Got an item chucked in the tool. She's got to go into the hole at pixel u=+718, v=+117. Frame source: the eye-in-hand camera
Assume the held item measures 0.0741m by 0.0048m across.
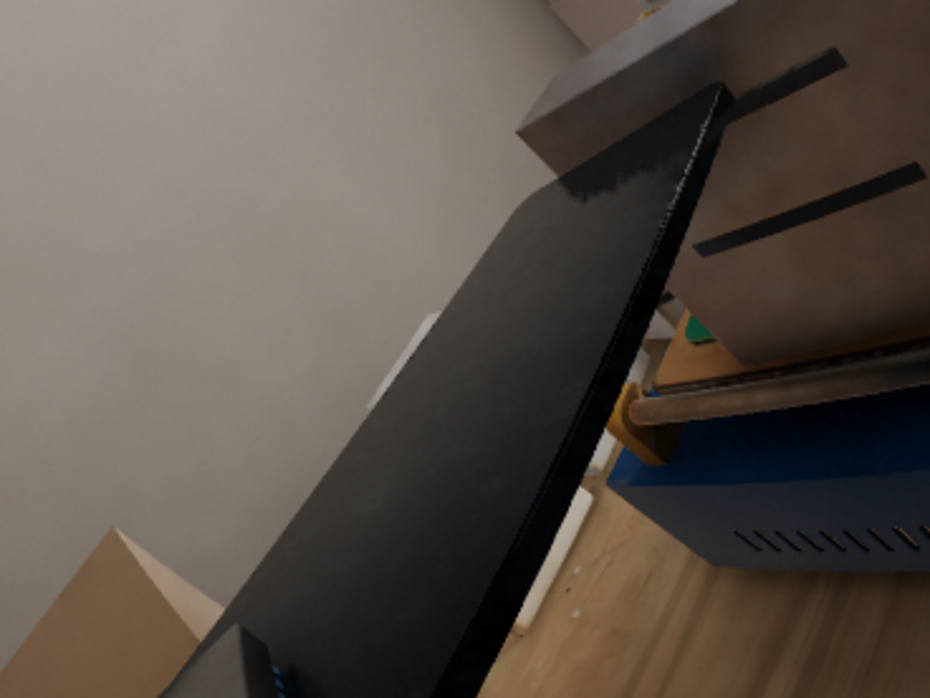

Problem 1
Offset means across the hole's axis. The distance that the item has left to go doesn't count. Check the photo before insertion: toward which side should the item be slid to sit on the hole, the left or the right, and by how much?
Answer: The right, 19 mm
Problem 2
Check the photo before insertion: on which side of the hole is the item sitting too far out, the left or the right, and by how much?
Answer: The left, 19 mm
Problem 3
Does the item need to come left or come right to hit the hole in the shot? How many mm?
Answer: Right, 19 mm
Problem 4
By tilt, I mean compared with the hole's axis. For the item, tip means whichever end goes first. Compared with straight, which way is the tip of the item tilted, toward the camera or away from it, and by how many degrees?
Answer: Away from the camera, 11°
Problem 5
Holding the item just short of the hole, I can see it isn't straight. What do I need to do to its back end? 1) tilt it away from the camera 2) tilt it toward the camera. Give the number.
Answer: 1
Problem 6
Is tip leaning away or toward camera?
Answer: away
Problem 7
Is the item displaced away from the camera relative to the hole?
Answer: Yes
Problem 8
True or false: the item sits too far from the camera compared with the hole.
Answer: True
